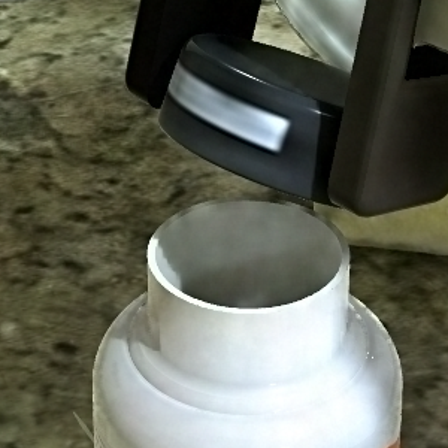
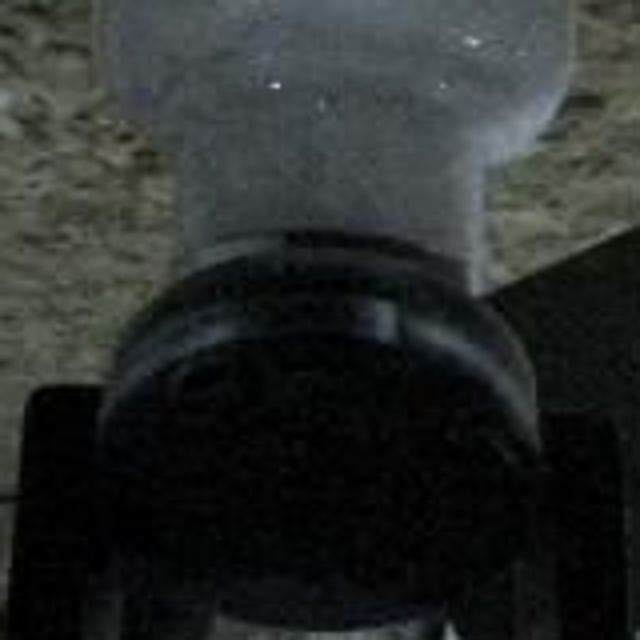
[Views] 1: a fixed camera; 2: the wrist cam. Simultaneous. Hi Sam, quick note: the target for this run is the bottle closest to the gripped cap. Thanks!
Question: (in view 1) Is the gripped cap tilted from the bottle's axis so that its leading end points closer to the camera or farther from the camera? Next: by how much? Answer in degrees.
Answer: closer, 20 deg
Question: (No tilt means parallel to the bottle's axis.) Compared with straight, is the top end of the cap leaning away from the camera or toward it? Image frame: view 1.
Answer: Away
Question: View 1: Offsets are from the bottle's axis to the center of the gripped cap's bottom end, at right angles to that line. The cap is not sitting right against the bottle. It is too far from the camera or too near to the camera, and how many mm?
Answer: Too far from the camera, by 5 mm.
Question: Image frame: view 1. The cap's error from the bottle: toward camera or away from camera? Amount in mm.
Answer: Away from camera, 5 mm.
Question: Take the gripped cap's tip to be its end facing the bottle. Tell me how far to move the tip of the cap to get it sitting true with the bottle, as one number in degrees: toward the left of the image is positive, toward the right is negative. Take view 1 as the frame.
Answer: -18°
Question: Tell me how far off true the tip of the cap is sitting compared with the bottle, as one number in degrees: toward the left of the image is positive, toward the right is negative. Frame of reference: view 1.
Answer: 18°
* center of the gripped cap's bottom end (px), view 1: (280, 163)
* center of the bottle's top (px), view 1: (248, 252)
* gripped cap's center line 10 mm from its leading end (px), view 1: (301, 102)
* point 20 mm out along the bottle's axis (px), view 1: (249, 143)
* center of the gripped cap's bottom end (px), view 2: (320, 399)
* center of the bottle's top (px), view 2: (324, 282)
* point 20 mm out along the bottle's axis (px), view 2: (317, 477)
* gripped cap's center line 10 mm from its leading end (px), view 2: (317, 484)
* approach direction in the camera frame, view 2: [0.03, -0.97, 0.23]
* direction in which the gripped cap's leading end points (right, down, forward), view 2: [0.02, -0.77, 0.64]
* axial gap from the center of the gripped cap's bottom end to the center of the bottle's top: 14 mm
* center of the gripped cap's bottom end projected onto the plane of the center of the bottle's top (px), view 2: (326, 261)
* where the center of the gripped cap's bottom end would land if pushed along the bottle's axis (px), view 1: (278, 236)
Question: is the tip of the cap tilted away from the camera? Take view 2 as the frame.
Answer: yes
